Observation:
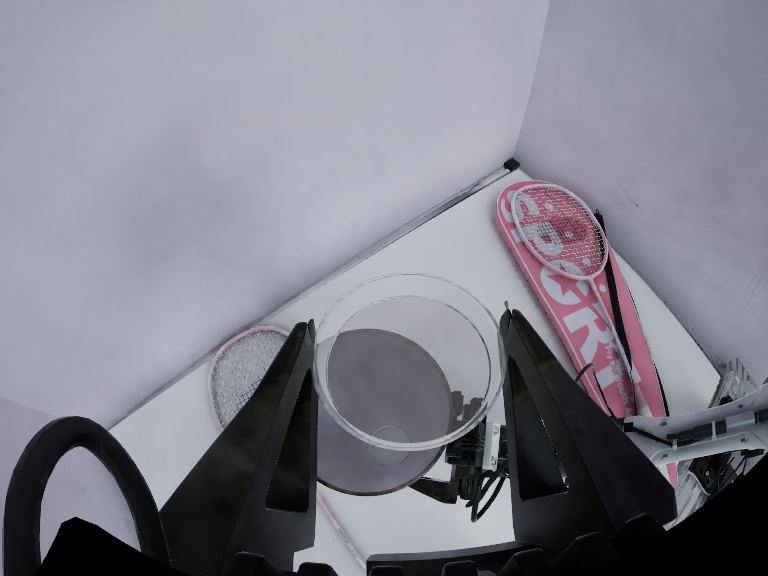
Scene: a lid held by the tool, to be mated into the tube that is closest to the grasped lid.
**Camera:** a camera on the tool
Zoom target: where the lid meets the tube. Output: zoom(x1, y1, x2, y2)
zoom(270, 220, 620, 570)
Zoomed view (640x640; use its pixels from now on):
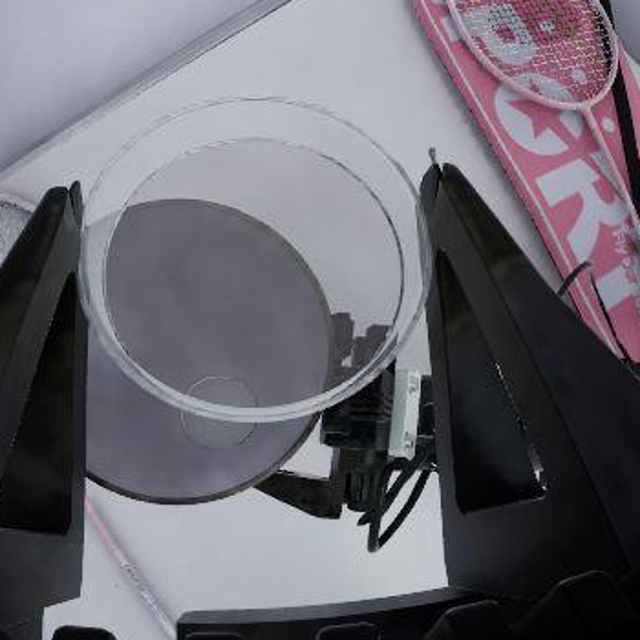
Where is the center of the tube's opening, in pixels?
(173,346)
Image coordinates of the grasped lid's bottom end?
(253,266)
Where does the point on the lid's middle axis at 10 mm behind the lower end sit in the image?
(253,246)
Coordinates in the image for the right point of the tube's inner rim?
(329,342)
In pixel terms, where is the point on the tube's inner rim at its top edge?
(176,203)
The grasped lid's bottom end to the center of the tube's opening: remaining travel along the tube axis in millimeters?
Hard to tell when looking along the axis: probably 0 to 14 mm. A look from the side would settle it.
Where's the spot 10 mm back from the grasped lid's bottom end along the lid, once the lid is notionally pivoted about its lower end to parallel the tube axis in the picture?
(254,251)
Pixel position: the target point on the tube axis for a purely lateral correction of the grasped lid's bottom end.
(171,342)
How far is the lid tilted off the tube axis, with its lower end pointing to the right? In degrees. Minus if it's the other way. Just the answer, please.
1
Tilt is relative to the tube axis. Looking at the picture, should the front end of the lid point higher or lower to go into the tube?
higher
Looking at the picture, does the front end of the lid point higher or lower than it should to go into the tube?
lower
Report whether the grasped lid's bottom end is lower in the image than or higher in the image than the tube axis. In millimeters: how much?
15.4 mm higher
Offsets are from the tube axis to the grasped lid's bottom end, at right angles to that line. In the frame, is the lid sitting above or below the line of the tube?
Above
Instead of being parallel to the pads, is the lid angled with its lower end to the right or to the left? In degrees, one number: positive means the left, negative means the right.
0
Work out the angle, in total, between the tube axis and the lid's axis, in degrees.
6
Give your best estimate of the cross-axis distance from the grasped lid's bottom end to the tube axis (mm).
22.3
